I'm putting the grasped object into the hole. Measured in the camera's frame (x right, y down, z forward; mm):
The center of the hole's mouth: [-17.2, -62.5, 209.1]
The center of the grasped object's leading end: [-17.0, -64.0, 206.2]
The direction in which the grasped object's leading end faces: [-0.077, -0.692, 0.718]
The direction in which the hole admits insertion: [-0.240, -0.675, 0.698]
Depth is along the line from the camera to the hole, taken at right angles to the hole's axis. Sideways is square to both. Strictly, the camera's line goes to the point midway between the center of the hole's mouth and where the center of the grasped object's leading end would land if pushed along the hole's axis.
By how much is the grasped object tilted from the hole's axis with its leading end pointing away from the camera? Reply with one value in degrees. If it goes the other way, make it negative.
3
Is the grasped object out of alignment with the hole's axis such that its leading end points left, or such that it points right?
Right
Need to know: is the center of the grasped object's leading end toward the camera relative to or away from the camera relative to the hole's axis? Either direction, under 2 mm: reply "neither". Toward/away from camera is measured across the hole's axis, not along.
Toward
